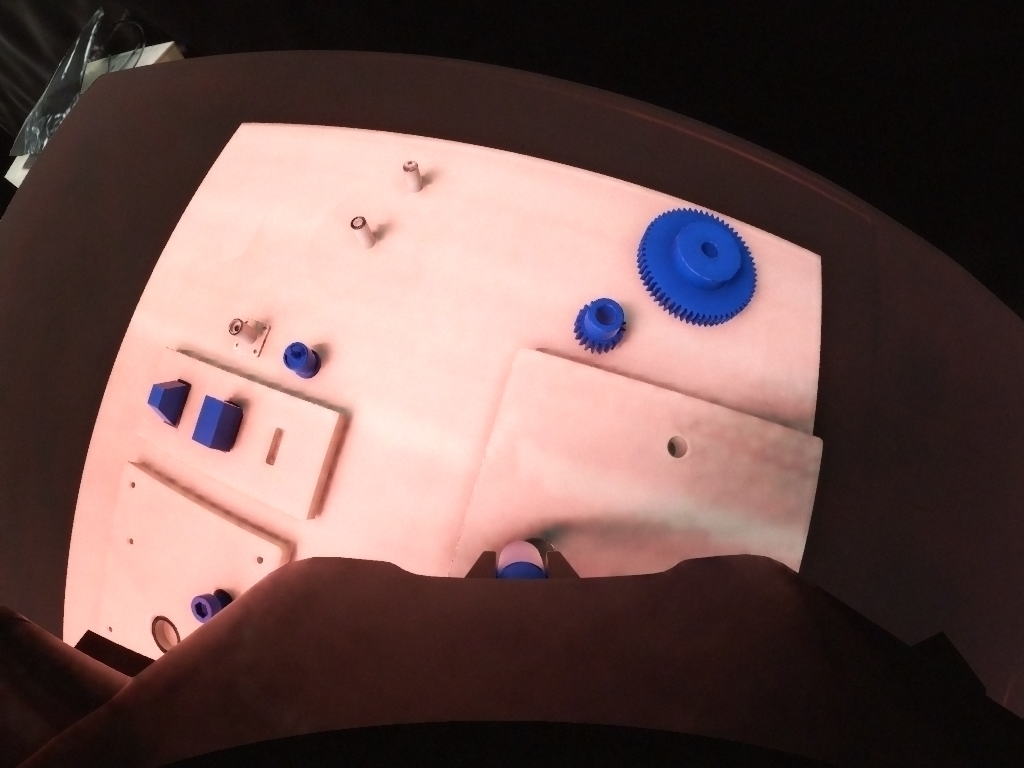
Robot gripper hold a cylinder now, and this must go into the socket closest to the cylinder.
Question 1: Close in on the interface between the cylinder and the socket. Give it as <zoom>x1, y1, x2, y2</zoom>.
<zoom>430, 500, 540, 610</zoom>
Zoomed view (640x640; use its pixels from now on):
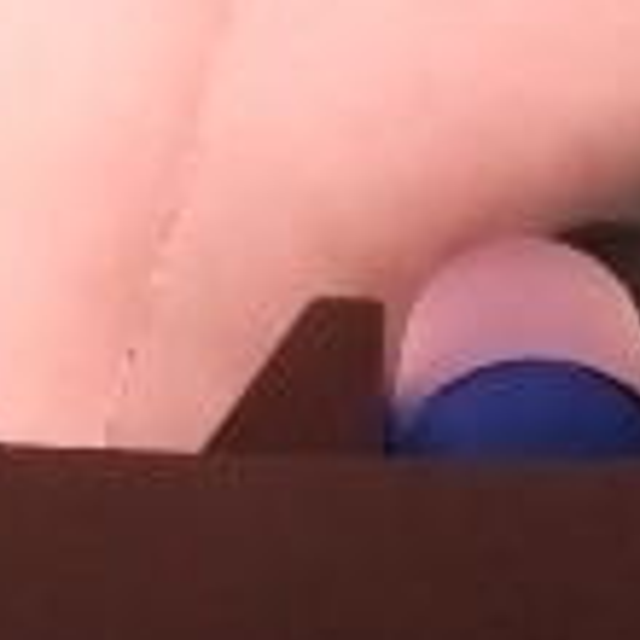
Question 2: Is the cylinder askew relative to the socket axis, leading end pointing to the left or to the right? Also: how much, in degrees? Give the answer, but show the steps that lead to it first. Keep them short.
Leading end at (524,352)
30 mm back along its center line: (530,440)
If it were straight, that would be at (536,436)
The difference has a component of 6.0 px to the left
At about 18.34 px/mm, that's 6.0 / 18.34 = 0.3 mm
Its rear end leans asin(0.3 / 30) = 1° that way, so its leading end points to the right
Answer: right, 1 degree
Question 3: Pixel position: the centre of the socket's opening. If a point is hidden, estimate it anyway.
(612,346)
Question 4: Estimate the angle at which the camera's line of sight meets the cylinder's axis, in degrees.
9 degrees
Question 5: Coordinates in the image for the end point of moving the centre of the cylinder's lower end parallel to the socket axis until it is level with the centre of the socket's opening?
(524,349)
